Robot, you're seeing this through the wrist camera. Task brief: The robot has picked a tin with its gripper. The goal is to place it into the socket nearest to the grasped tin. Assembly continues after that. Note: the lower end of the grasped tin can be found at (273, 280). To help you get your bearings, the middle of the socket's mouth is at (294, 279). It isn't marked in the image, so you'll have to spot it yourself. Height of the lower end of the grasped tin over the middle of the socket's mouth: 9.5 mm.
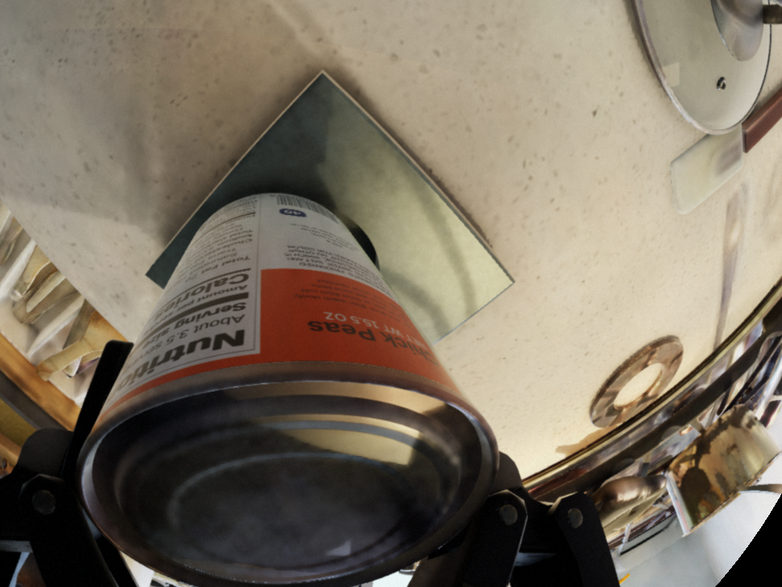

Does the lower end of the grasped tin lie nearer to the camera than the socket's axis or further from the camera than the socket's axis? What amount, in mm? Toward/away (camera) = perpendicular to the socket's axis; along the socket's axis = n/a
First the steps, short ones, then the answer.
Leading end at (273, 280), socket at (294, 279)
Gap along the axis ≈ 9.5 mm
Pushed straight in, it lands at (276, 268)
Its miss has a component of 7.2 px nearer to the camera
Scale that way ≈ 1.89 px/mm
Offset = 7.2 / 1.89 = 3.8 mm
=> Nearer, 3.8 mm
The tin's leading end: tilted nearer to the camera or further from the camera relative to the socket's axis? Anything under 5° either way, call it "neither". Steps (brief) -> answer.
Leading end at (273, 280)
50 mm back along its center line: (277, 347)
If it were straight, that would be at (254, 368)
The difference has a component of 21.7 px nearer to the camera
At about 2.22 px/mm, that's 21.7 / 2.22 = 9.8 mm
Its back end leans asin(9.8 / 50) = 11° that way, so its leading end points further from the camera
=> Further
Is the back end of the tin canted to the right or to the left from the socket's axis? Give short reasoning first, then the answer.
Leading end at (273, 280)
50 mm back along its center line: (277, 347)
If it were straight, that would be at (254, 368)
The difference has a component of 19.8 px to the right
At about 3.29 px/mm, that's 19.8 / 3.29 = 6.0 mm
Its back end leans asin(6.0 / 50) = 7° that way, so its leading end points to the left
=> Right
